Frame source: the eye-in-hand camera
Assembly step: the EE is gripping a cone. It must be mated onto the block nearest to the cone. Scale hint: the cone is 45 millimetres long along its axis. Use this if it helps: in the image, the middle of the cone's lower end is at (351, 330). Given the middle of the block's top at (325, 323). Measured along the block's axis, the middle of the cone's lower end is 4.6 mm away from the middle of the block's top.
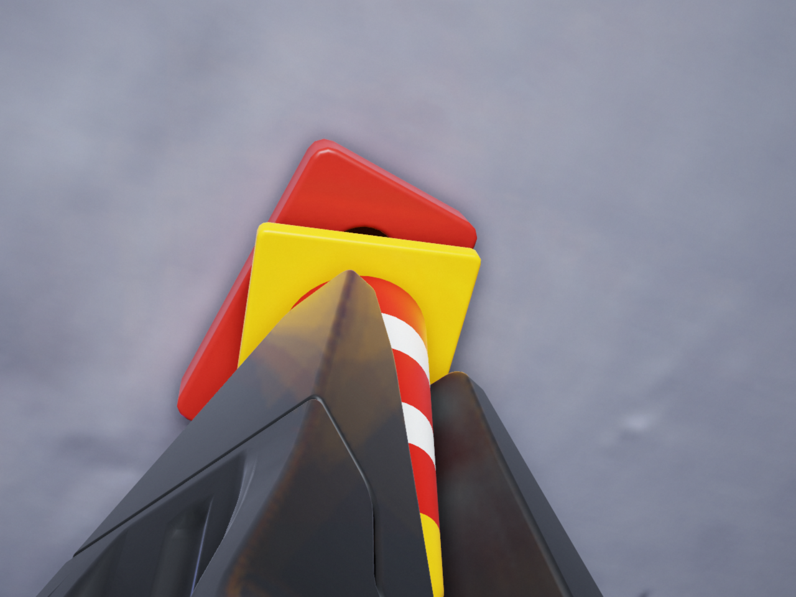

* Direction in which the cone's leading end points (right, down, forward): [-0.17, -0.49, 0.85]
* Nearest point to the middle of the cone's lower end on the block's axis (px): (328, 337)
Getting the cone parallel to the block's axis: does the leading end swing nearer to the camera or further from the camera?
Further
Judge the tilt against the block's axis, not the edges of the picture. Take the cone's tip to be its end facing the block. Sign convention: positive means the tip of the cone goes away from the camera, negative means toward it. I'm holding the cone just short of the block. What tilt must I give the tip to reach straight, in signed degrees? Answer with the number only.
8
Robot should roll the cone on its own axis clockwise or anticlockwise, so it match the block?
clockwise
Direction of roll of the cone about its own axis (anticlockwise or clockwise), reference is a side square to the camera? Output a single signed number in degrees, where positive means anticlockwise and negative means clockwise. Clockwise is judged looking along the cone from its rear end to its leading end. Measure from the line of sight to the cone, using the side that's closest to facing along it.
-21
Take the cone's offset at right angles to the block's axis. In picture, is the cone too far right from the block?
Yes
